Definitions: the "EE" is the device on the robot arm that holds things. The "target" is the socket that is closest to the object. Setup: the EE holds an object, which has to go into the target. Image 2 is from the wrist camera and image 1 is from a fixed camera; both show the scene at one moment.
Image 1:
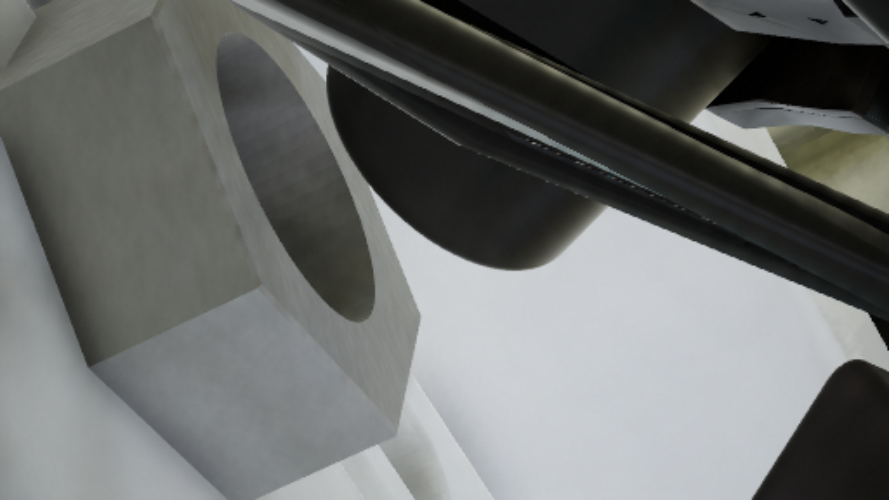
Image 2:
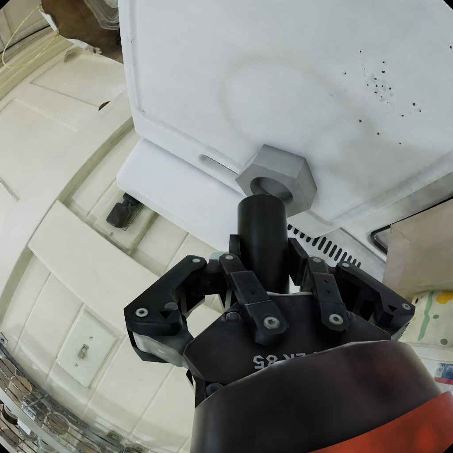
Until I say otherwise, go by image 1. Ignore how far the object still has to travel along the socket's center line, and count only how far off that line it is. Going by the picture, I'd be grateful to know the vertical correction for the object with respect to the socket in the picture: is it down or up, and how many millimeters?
Up, 5.7 mm

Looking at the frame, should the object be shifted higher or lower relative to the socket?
Higher

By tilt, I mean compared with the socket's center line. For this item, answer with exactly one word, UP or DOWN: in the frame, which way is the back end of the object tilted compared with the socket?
UP

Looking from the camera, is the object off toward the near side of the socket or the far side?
Near side

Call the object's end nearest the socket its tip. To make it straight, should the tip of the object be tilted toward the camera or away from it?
The tip should be tilted 20.4° toward the camera.
